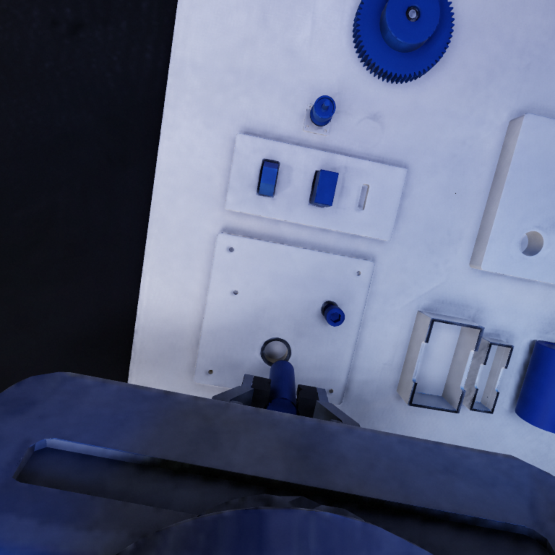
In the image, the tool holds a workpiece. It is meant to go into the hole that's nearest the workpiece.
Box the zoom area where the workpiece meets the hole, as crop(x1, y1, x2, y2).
crop(230, 340, 340, 450)
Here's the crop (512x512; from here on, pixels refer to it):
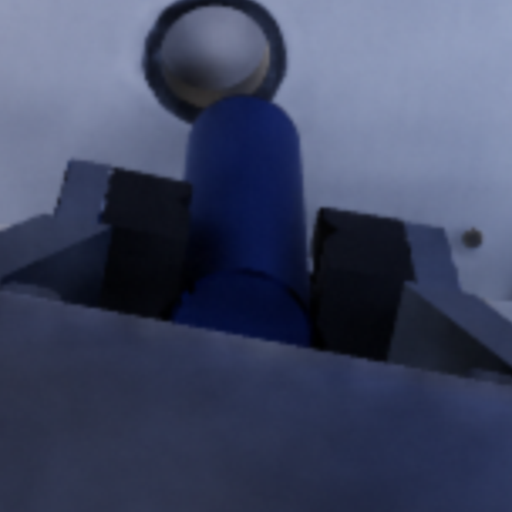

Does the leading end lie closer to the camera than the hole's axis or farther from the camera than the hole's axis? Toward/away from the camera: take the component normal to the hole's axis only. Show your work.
Leading end at (243, 146), hole at (214, 58)
Gap along the axis ≈ 27.3 mm
Pushed straight in, it lands at (233, 70)
Its miss has a component of 14.0 px farther from the camera
Scale that way ≈ 6.08 px/mm
Offset = 14.0 / 6.08 = 2.3 mm
So: farther

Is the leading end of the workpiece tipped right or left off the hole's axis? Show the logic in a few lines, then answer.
Leading end at (243, 146)
30 mm back along its center line: (242, 252)
If it were straight, that would be at (258, 257)
The difference has a component of 15.8 px left
At about 8.43 px/mm, that's 15.8 / 8.43 = 1.9 mm
Its tail end leans asin(1.9 / 30) = 4° that way, so its leading end points right
So: right

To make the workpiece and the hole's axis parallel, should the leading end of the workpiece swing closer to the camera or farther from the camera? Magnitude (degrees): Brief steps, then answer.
If it were straight, the workpiece would be seen about 25° from end-on
It's seen about 24° from end-on
Its tail end leans 25 - 24 = 1° closer to the camera, so its leading end points farther from the camera
So: 1° closer

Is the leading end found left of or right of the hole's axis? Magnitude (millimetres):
2.6 mm right
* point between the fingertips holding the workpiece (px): (244, 244)
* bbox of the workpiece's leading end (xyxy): [187, 92, 300, 200]
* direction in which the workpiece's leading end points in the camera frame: [0.02, -0.14, 0.99]
